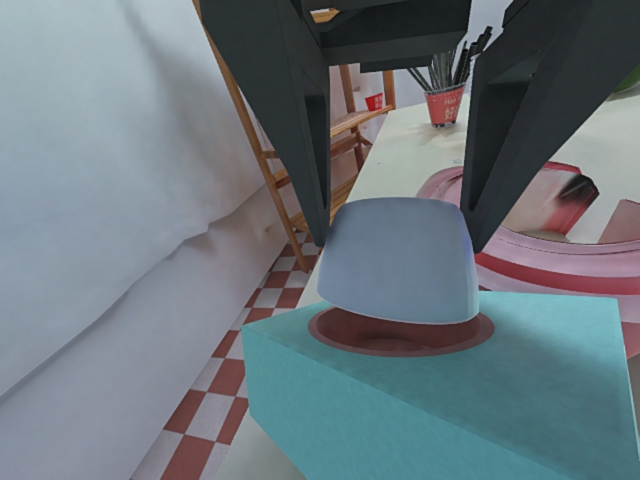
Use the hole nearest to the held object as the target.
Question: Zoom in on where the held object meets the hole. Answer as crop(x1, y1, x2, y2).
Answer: crop(240, 120, 550, 430)
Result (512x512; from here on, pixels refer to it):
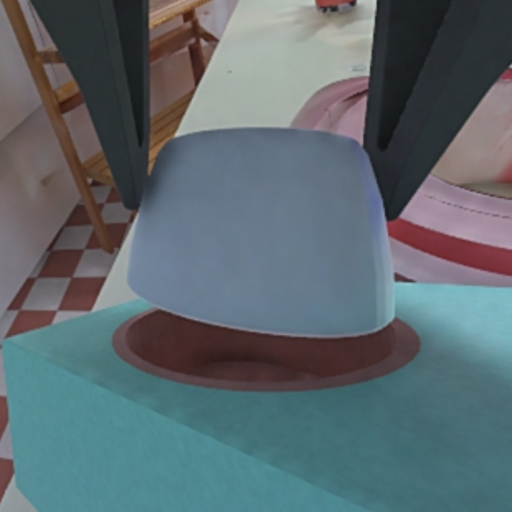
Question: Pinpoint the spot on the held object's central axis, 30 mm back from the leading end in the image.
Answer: (251, 178)
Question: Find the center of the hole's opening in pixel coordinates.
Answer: (246, 322)
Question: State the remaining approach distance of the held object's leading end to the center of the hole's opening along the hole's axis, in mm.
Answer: 8 mm
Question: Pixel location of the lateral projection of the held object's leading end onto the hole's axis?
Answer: (243, 293)
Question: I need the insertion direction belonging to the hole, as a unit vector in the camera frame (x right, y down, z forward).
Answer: [0.11, 0.99, -0.04]
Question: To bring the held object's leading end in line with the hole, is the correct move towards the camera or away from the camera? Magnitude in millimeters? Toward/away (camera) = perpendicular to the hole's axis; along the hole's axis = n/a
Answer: 0 mm
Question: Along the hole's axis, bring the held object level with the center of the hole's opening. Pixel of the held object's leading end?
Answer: (248, 322)
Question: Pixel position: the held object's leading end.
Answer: (245, 293)
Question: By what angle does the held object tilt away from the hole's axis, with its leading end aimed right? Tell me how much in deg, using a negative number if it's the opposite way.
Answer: -10
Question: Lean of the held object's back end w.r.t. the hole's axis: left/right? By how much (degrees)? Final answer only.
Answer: right, 10°
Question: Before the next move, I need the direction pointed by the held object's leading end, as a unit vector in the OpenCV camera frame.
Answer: [-0.06, 1.00, -0.01]
